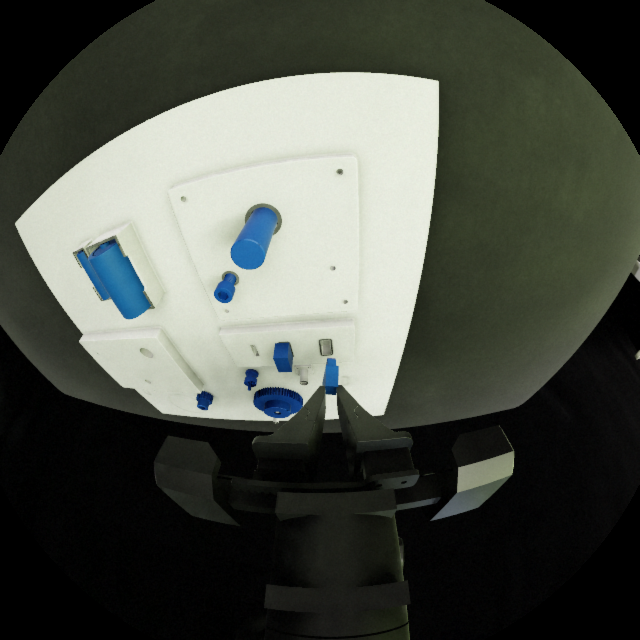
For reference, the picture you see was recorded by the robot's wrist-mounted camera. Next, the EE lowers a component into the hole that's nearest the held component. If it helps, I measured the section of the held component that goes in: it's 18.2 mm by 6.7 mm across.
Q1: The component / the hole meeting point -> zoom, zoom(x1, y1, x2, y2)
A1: zoom(290, 310, 400, 420)
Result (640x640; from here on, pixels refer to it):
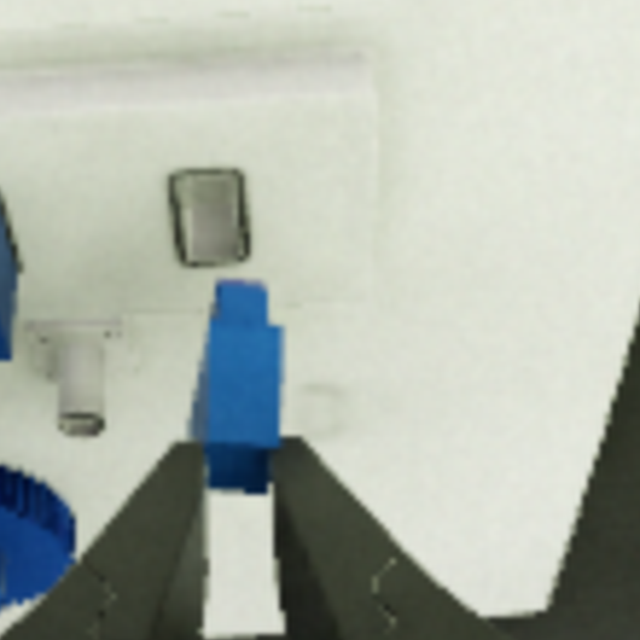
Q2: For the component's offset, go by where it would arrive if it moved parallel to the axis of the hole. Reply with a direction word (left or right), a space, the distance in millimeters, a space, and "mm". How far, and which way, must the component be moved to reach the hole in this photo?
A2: left 2.4 mm
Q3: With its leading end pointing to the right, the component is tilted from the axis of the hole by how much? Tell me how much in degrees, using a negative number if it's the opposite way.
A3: 0
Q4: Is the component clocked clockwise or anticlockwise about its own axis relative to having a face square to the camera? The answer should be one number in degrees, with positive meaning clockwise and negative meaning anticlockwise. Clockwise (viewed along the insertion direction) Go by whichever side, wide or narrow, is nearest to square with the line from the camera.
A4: +11
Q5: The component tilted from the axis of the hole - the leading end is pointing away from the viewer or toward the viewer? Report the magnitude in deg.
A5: 12° away
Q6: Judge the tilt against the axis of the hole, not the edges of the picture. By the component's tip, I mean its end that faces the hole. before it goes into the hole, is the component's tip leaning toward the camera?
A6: no
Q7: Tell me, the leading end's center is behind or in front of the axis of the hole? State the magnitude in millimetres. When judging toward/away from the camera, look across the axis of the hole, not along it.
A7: 2.5 mm in front
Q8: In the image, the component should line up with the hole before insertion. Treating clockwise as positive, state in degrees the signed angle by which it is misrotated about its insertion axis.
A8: +12°
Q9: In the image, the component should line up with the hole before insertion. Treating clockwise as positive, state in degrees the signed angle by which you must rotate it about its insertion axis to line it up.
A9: -12°
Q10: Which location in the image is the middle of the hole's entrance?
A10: (210, 219)
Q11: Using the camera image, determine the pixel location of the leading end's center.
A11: (231, 328)
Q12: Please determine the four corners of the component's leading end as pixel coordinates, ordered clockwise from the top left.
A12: (217, 277), (266, 282), (245, 375), (198, 371)
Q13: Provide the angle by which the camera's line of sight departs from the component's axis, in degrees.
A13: 44
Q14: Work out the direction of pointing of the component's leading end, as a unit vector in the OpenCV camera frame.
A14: [0.00, -0.54, 0.84]
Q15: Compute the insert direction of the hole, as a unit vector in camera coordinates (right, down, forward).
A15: [-0.01, -0.71, 0.71]
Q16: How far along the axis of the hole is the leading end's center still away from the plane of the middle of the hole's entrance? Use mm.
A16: 21.6 mm
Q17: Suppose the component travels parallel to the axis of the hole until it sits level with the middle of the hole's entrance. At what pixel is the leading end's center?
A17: (225, 207)
